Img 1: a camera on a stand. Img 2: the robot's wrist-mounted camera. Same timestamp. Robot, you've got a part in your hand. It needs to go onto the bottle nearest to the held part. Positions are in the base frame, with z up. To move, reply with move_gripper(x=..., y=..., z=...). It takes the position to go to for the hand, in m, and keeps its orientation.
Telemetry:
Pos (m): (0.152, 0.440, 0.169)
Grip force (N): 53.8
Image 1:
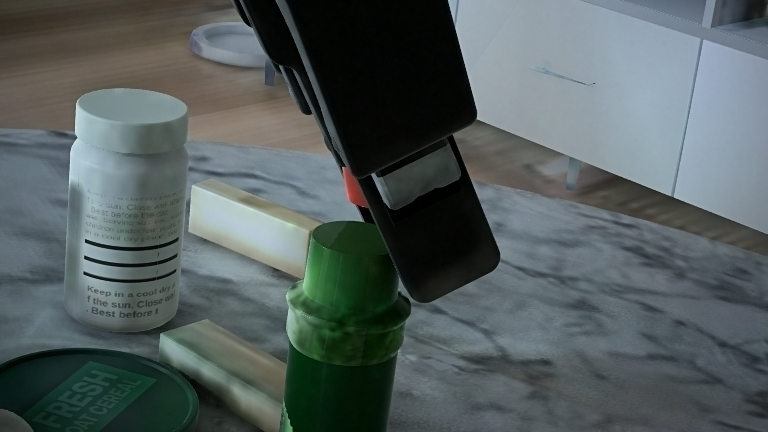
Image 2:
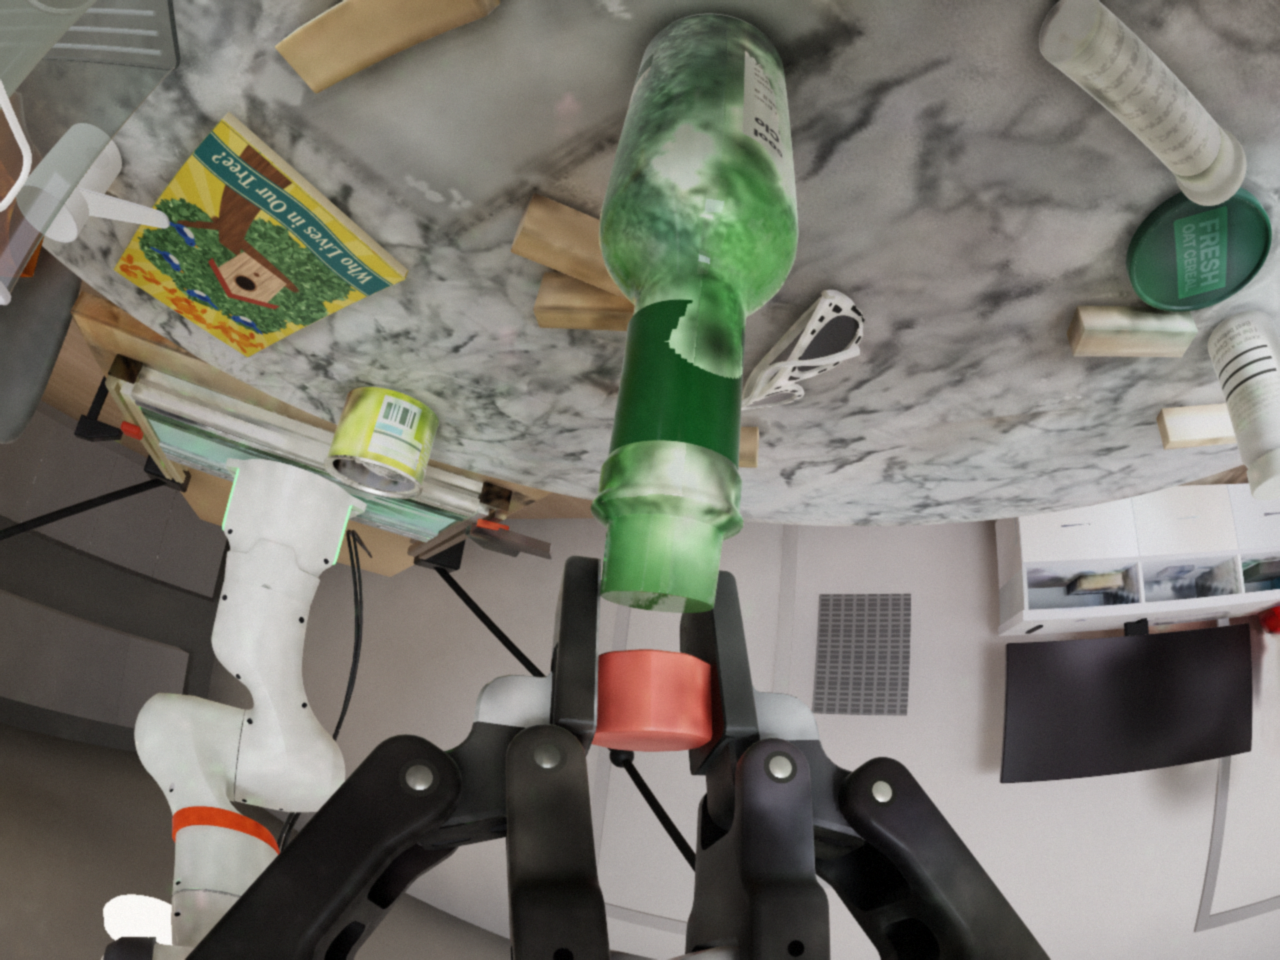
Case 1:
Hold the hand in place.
move_gripper(x=0.152, y=0.440, z=0.169)

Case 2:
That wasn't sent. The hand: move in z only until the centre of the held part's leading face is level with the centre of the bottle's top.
move_gripper(x=0.152, y=0.440, z=0.158)

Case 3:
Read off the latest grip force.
53.8 N
